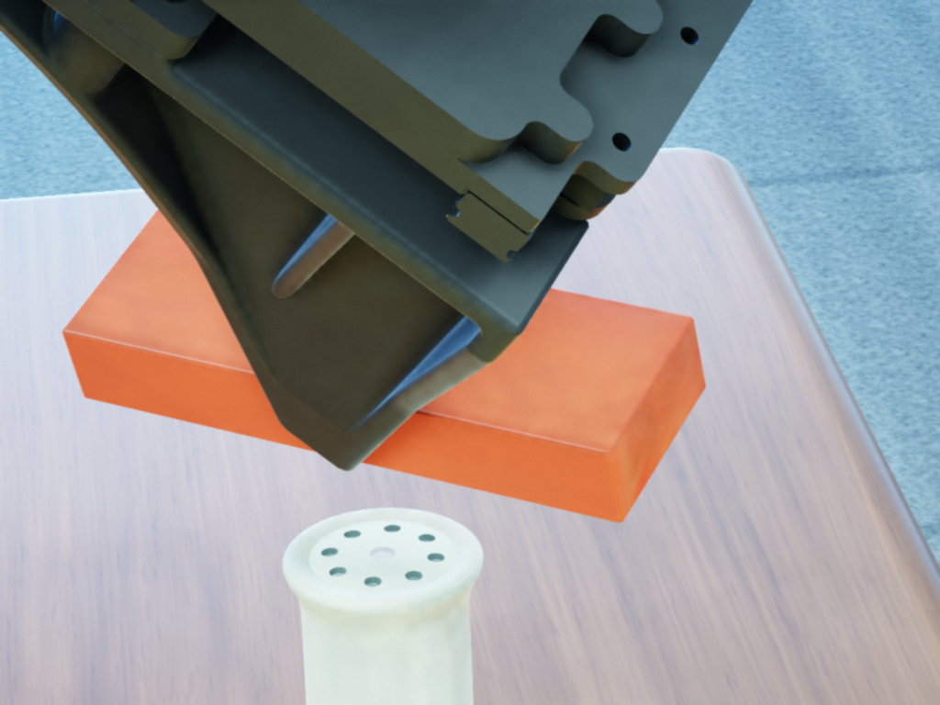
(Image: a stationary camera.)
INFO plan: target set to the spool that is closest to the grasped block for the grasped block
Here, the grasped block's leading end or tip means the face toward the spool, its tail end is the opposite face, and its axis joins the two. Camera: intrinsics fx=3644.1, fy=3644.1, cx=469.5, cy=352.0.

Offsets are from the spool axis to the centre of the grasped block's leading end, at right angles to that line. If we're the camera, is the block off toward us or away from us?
toward us
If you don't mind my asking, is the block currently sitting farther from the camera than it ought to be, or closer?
closer
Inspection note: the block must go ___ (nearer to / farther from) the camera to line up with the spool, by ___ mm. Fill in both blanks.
Farther from, 4.8 mm
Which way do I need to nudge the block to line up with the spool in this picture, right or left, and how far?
Left, 2.1 mm
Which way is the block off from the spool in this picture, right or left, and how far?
Right, 2.1 mm
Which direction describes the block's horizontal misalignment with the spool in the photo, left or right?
Right
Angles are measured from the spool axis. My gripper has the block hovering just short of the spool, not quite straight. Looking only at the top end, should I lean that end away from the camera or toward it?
Away from the camera.
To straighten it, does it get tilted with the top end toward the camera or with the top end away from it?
Top away
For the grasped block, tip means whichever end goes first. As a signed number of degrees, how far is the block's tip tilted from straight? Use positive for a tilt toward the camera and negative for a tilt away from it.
-15°
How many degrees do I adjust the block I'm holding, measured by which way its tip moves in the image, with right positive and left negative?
-9°
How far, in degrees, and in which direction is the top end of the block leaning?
9° to the left
